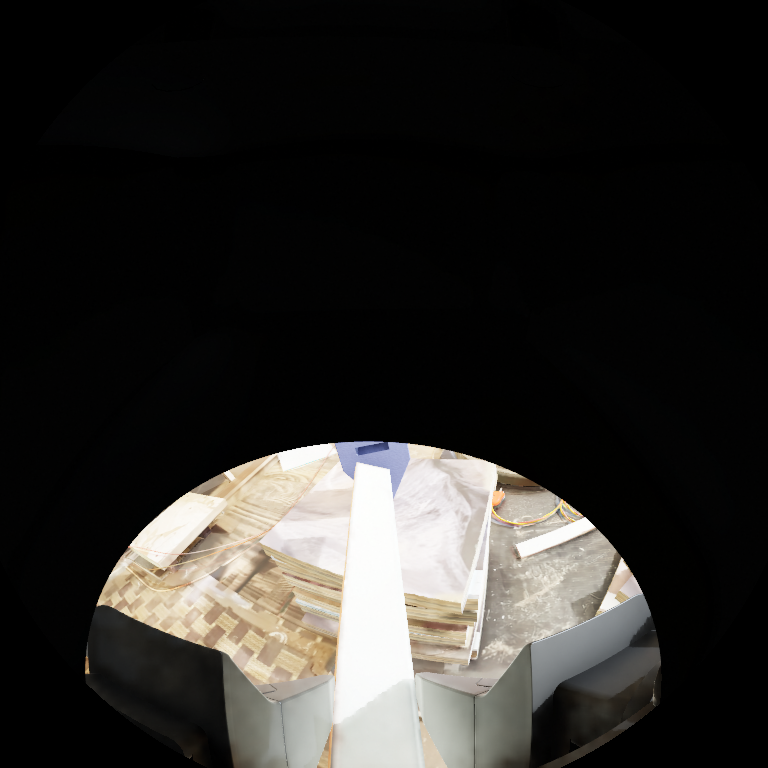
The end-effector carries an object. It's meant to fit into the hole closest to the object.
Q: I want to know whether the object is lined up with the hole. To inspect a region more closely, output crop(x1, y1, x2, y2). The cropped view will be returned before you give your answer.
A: crop(290, 420, 460, 590)
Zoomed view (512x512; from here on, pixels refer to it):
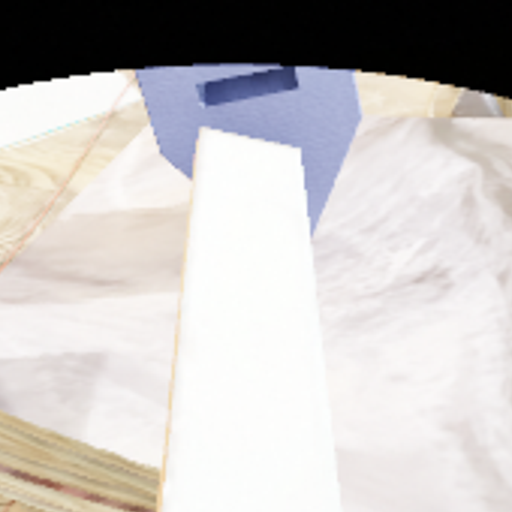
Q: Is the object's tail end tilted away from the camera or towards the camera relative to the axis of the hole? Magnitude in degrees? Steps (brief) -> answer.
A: If it were straight, the object would be seen about 33° from end-on
It's seen about 28° from end-on
Its tail end leans 33 - 28 = 5° towards the camera, so its leading end points away from the camera
Answer: towards, 5°
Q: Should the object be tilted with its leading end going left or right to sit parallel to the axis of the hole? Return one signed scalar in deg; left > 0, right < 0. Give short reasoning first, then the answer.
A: Leading end at (248, 147)
50 mm back along its center line: (248, 251)
If it were straight, that would be at (249, 264)
The difference has a component of 1.2 px left
At about 4.5 px/mm, that's 1.2 / 4.5 = 0.3 mm
Its tail end leans asin(0.3 / 50) = 0° that way
Answer: 0
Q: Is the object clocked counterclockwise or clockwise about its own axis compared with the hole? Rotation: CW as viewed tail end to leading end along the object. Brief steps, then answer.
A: Across its leading end, its midline runs from (198, 136) to (296, 157)
Matched to the hole, that would run from (198, 156) to (297, 137)
So it's rolled about 27° clockwise
Answer: clockwise
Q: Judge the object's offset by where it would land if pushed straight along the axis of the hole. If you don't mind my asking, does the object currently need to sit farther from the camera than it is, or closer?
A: closer
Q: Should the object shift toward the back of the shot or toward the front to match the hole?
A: Toward the front
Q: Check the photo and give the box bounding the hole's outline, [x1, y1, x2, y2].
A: [195, 64, 299, 107]
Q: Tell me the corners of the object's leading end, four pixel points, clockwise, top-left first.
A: (201, 126), (299, 148), (294, 166), (196, 145)
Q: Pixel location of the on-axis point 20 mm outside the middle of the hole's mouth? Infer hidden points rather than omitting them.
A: (247, 120)
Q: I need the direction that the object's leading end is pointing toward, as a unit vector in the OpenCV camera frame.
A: [-0.04, -0.20, 0.98]
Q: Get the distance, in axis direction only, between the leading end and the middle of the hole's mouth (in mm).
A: 27.4 mm
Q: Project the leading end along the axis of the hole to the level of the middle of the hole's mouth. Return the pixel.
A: (247, 98)
